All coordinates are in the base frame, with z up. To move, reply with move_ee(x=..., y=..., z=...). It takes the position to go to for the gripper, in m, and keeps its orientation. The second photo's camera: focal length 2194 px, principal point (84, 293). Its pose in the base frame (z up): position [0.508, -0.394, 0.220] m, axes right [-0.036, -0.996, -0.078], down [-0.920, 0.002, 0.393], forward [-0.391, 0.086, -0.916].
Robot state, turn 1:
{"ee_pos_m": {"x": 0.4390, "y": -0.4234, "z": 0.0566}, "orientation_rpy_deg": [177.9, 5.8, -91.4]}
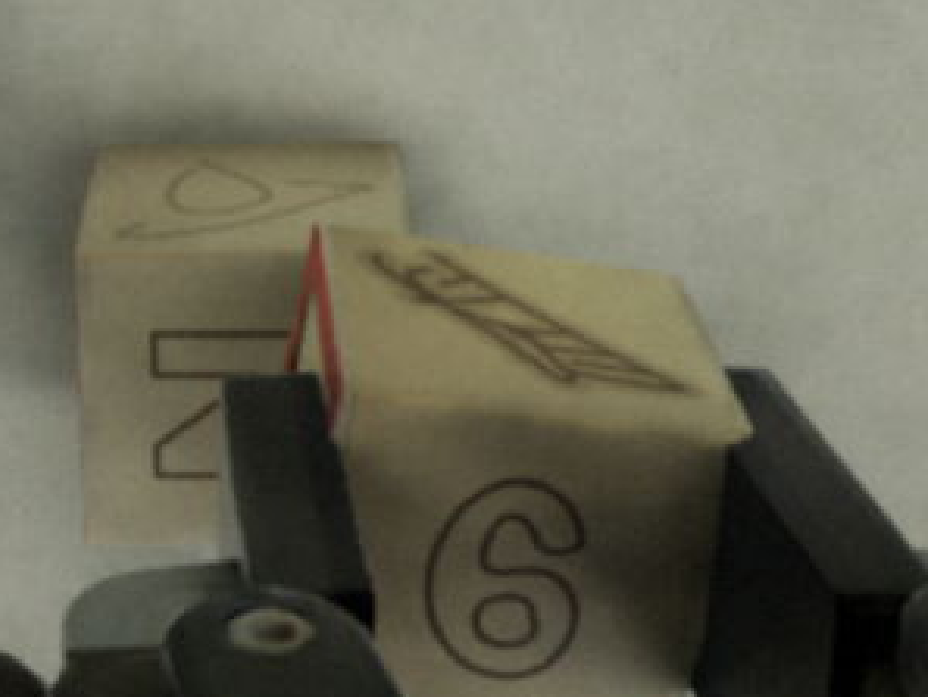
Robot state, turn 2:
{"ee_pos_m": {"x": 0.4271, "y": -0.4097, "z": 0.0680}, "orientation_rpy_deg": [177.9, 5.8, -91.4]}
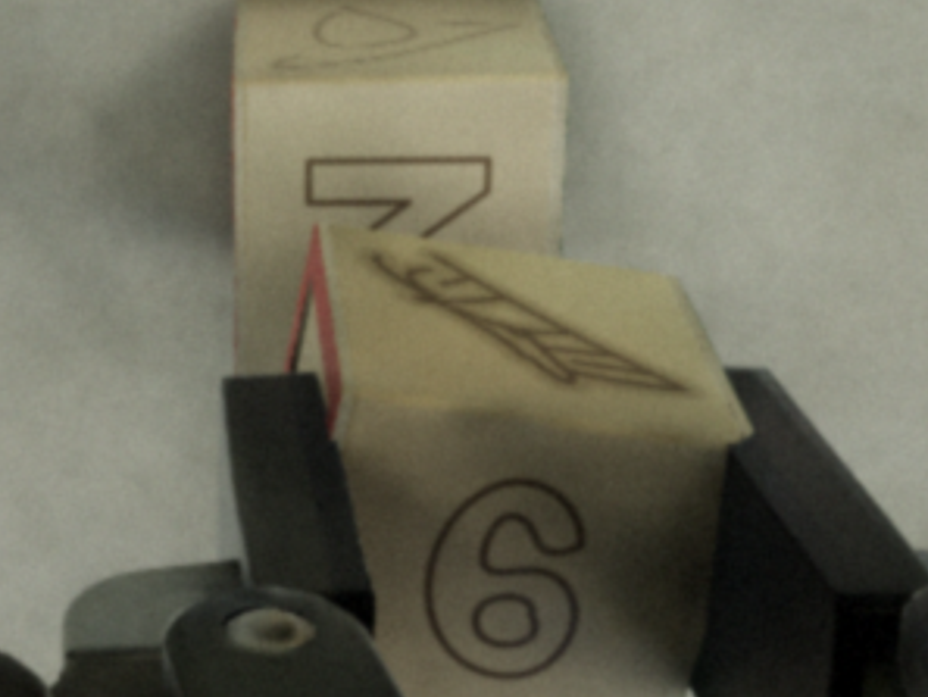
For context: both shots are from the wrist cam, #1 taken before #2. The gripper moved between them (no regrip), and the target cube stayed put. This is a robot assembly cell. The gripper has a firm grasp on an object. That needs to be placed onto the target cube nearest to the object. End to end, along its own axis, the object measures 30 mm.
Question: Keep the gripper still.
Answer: move_ee(x=0.4271, y=-0.4097, z=0.0680)
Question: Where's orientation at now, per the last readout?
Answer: [177.9, 5.8, -91.4]
